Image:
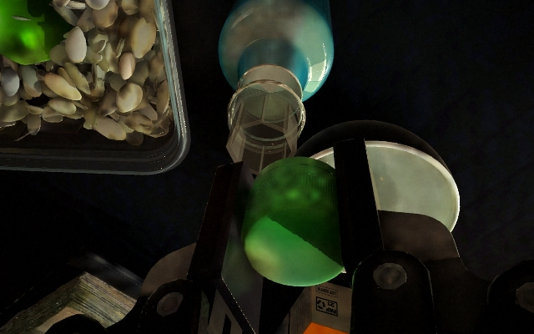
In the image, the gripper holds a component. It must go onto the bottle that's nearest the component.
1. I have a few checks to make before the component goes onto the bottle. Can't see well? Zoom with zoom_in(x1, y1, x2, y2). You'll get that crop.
zoom_in(140, 54, 420, 334)
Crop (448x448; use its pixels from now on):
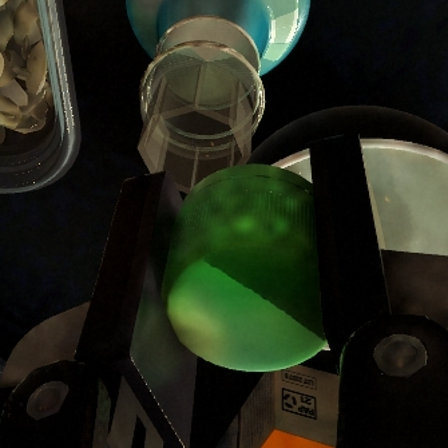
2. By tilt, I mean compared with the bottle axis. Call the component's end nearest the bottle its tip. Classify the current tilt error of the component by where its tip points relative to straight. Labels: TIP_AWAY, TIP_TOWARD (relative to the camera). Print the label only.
TIP_AWAY
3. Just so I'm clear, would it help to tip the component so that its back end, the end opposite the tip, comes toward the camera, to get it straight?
No
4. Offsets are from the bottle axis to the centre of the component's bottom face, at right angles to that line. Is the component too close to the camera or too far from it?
Too close
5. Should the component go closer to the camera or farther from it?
Farther
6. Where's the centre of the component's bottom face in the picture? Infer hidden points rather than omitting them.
(255, 229)
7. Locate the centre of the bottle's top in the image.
(193, 151)
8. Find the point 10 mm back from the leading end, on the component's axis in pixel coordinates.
(253, 271)
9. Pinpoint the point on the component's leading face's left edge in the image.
(177, 221)
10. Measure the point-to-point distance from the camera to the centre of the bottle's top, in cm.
12.7 cm
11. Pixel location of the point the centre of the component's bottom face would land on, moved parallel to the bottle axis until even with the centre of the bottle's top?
(258, 153)
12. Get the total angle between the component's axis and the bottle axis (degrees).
5
